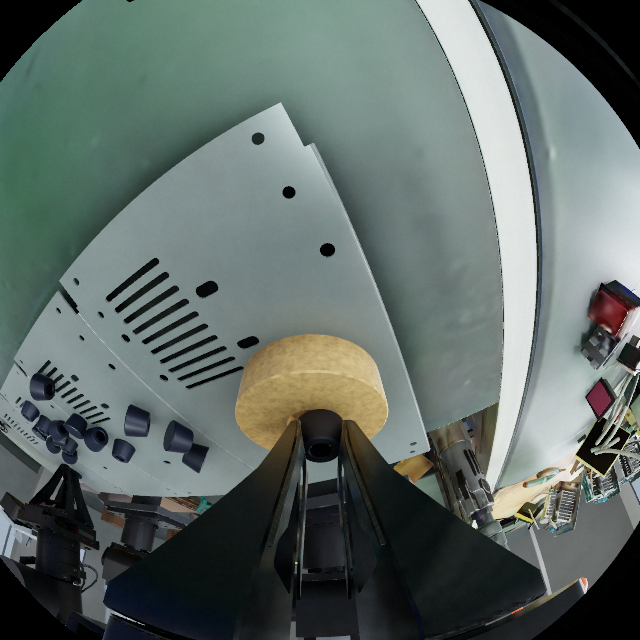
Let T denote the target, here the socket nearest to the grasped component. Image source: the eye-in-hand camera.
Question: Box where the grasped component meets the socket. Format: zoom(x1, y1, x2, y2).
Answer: zoom(250, 360, 380, 490)
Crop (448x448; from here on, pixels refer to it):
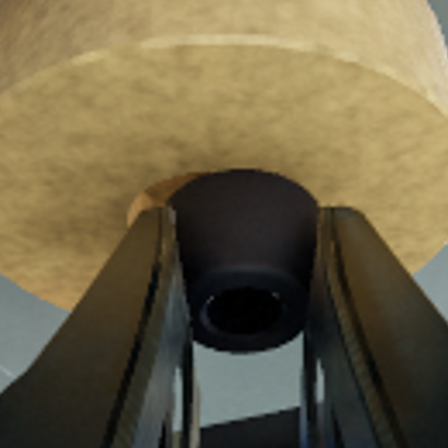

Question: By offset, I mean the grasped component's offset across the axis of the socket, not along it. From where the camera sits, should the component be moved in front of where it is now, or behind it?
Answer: behind

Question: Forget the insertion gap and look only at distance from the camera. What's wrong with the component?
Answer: Too close to the camera.

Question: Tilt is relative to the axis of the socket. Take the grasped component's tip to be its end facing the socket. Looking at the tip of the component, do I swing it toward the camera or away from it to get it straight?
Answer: Toward
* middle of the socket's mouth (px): (213, 220)
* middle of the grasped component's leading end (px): (240, 227)
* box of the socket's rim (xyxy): [127, 171, 300, 263]
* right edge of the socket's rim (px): (300, 216)
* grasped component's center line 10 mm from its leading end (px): (243, 295)
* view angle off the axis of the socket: 57°
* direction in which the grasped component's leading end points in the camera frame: [-0.03, -0.38, 0.92]
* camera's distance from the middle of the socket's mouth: 11.0 cm
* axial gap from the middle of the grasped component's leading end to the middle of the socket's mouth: 3 mm
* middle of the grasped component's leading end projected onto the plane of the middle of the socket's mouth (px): (239, 205)
